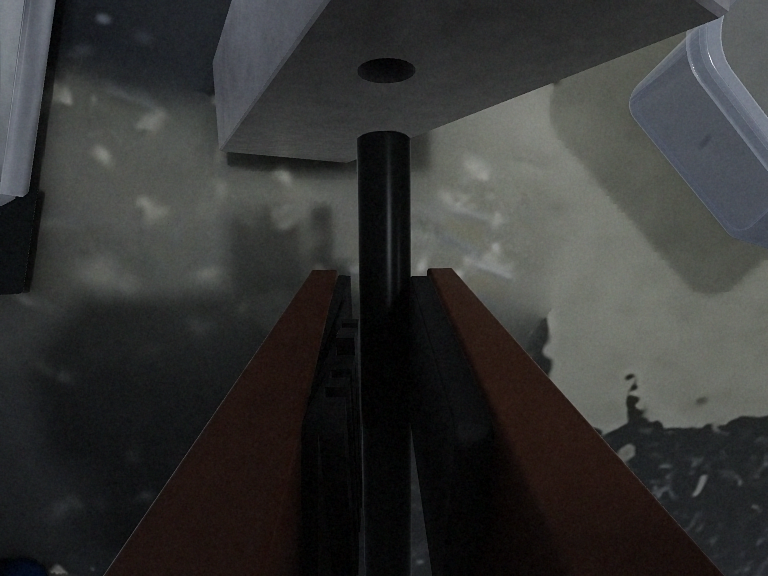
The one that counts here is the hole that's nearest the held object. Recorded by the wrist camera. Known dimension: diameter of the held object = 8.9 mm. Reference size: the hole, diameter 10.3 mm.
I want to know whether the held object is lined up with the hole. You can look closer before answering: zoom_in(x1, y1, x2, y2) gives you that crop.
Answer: zoom_in(170, 0, 560, 390)
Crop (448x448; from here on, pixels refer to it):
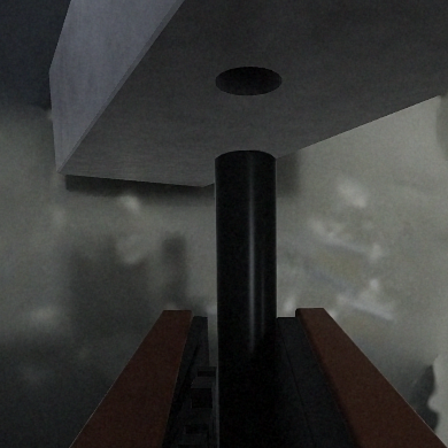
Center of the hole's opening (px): [248, 82]
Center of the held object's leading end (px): [245, 157]
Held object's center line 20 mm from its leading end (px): [246, 297]
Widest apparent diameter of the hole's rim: 67 px
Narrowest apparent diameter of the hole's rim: 29 px
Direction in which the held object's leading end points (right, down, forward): [-0.01, -0.99, -0.12]
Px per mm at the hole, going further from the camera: 2.8
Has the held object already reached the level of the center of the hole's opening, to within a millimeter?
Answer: No
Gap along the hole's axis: 12 mm
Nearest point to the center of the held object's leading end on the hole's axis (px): [249, 167]
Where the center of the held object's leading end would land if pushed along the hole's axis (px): [243, 64]
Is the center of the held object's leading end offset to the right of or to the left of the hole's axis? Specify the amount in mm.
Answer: 1 mm left
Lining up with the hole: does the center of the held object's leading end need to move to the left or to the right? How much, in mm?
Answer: 1 mm right
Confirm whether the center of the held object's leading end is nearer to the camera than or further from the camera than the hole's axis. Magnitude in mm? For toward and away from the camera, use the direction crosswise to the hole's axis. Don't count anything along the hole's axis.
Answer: 6 mm nearer
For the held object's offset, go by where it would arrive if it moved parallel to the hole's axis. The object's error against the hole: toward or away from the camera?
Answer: Toward
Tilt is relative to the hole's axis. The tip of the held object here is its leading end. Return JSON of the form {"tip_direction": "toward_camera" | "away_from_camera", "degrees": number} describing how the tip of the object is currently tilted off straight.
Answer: {"tip_direction": "away_from_camera", "degrees": 2}
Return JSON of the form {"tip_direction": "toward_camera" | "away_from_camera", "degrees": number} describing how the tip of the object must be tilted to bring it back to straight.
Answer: {"tip_direction": "toward_camera", "degrees": 2}
